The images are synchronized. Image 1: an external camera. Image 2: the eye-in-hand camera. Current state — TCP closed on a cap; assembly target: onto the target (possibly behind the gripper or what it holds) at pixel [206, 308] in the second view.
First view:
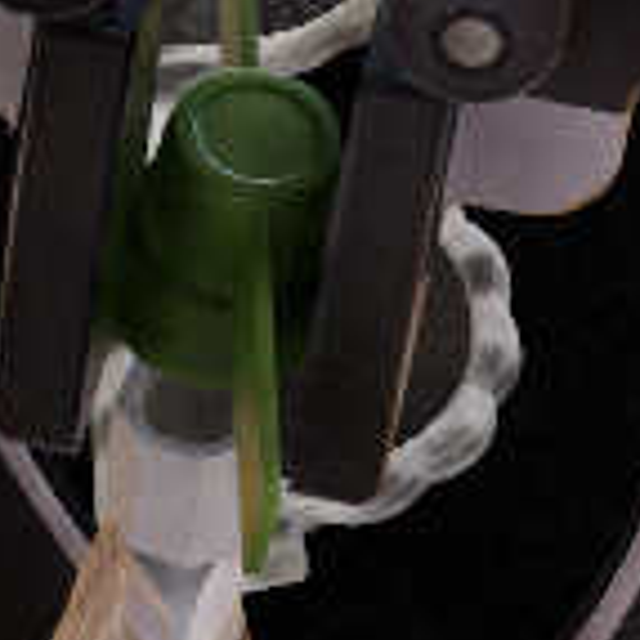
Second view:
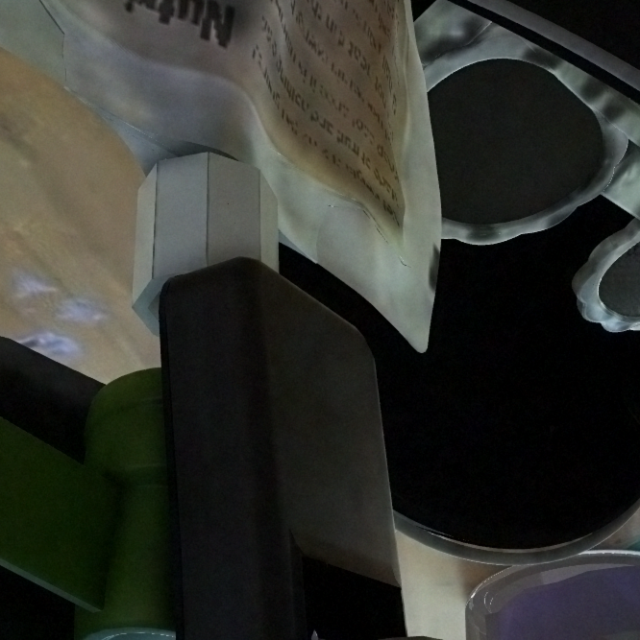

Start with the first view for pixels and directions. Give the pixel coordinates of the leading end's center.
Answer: (215, 297)
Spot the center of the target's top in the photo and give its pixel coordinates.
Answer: (195, 398)
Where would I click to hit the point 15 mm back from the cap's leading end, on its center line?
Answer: (248, 175)
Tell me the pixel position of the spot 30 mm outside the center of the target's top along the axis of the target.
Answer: (226, 114)
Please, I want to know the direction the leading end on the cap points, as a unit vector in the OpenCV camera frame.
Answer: [-0.18, 0.59, 0.79]
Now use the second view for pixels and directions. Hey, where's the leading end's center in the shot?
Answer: (201, 424)
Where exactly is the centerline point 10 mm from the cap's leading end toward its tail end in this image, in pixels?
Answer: (180, 535)
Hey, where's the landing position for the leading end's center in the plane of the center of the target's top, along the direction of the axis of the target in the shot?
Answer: (202, 313)
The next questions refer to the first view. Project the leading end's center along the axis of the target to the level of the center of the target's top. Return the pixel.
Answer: (204, 396)
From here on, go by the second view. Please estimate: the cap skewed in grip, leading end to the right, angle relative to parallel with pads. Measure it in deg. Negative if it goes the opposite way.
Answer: 5
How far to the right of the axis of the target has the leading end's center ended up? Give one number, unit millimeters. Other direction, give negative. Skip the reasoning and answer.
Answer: 0
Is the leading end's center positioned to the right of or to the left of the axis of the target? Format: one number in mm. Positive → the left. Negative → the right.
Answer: 0
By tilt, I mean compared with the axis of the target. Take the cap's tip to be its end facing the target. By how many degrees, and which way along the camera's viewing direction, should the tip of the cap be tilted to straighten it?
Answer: 2° toward the camera
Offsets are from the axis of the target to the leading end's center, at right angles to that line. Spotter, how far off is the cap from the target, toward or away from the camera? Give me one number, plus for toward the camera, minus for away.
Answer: -1 mm
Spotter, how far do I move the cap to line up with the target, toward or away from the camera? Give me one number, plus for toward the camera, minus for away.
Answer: +1 mm
